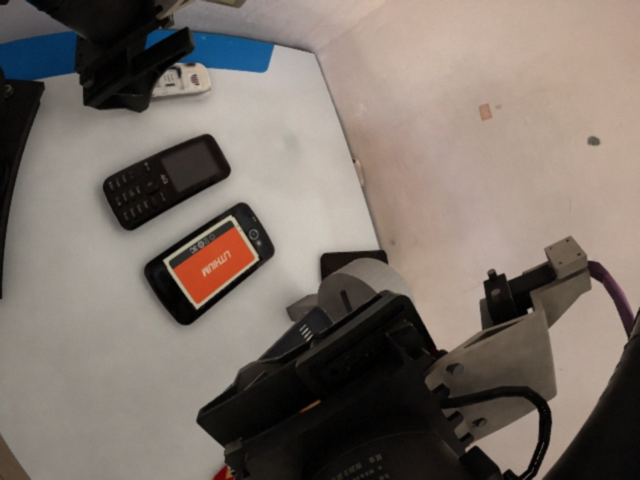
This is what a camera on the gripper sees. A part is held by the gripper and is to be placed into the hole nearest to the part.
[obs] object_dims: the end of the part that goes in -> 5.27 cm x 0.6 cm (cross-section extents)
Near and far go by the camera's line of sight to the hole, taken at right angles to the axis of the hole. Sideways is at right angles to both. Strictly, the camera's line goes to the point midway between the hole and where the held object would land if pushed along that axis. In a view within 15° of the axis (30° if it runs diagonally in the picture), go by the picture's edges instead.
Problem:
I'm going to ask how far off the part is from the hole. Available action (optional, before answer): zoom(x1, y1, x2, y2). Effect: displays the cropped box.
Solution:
zoom(280, 260, 400, 380)
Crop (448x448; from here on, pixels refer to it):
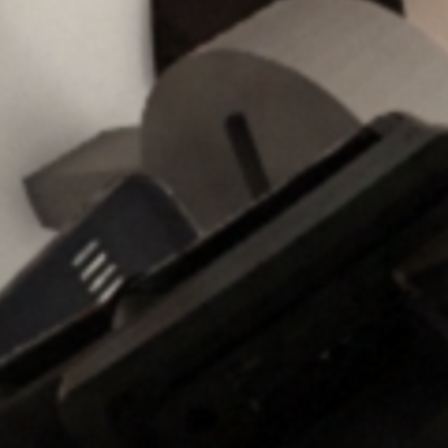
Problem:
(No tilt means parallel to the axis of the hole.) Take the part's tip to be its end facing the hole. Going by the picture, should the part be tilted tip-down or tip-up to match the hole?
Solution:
tip-down
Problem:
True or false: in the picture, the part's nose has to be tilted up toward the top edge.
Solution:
False
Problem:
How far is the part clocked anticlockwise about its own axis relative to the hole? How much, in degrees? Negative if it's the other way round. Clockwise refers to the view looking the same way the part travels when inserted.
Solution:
+5
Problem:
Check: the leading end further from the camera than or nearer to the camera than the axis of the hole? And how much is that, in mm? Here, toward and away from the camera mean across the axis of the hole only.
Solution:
further, 2.0 mm
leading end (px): [202, 245]
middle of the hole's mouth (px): [271, 218]
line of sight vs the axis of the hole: 52 deg
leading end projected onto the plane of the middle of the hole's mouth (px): [254, 205]
